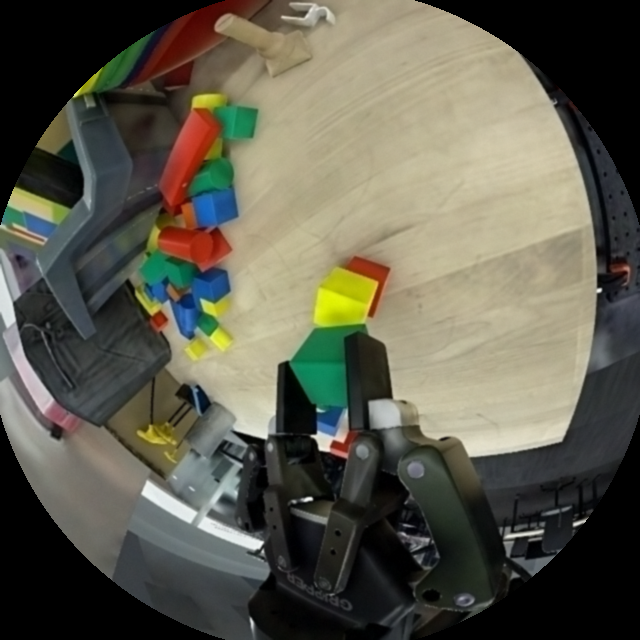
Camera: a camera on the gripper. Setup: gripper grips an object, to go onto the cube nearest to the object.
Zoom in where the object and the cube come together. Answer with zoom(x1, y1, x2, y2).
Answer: zoom(260, 230, 440, 410)
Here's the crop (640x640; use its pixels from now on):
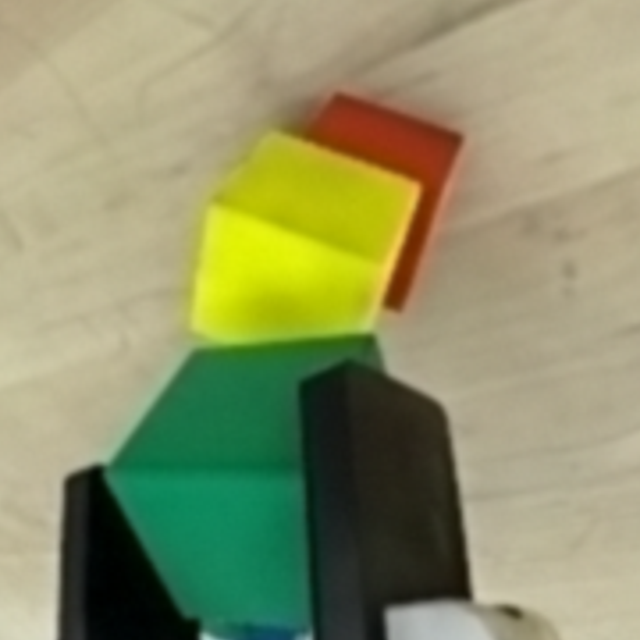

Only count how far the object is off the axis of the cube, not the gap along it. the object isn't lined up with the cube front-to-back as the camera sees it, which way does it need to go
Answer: forward, toward the camera

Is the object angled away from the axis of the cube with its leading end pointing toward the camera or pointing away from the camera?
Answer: away

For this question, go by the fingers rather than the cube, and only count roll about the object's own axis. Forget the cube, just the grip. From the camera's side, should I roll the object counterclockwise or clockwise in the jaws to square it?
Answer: counterclockwise

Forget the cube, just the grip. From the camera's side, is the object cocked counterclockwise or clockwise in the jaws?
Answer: clockwise

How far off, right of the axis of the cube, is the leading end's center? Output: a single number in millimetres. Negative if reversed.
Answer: +13.3

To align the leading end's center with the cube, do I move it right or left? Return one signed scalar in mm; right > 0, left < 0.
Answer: -13.3

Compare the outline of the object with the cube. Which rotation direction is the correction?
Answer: Clockwise

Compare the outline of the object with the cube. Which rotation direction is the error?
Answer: Counterclockwise

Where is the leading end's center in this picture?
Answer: [308, 417]

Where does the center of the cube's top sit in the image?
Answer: [277, 301]

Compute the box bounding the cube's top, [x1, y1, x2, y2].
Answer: [186, 200, 384, 394]

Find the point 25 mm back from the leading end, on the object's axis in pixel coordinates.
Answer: [248, 534]

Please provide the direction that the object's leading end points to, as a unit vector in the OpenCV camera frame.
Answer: [0.39, -0.53, 0.75]

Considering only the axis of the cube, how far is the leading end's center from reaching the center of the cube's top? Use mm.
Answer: 17.8 mm

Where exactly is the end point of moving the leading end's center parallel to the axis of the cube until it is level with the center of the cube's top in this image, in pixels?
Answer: [342, 347]
